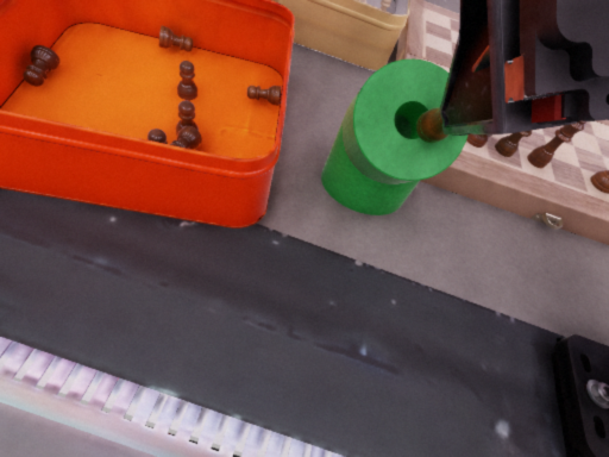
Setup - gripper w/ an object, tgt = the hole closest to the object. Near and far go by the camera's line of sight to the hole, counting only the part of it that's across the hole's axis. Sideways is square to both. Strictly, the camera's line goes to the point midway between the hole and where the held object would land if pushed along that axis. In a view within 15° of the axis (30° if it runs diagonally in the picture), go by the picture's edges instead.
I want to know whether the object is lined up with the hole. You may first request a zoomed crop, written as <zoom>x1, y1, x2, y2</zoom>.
<zoom>350, 60, 470, 180</zoom>
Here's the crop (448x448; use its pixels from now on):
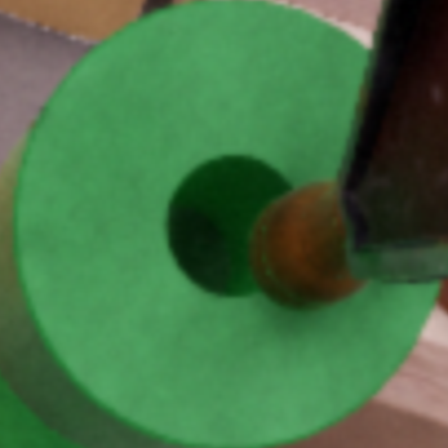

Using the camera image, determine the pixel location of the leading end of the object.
x=303, y=252

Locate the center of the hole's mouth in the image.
x=234, y=226

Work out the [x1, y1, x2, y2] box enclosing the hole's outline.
[166, 155, 302, 297]

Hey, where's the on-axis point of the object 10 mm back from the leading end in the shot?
x=332, y=238

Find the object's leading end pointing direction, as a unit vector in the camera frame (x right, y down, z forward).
[-0.07, -0.06, 1.00]

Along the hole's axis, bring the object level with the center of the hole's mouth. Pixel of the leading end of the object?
x=298, y=255

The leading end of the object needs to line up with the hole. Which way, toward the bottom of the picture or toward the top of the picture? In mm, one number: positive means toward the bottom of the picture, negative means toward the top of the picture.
-9

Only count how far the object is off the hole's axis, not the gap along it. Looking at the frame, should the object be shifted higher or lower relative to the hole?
Higher

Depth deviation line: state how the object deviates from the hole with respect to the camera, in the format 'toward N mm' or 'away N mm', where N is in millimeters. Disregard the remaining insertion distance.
away 7 mm
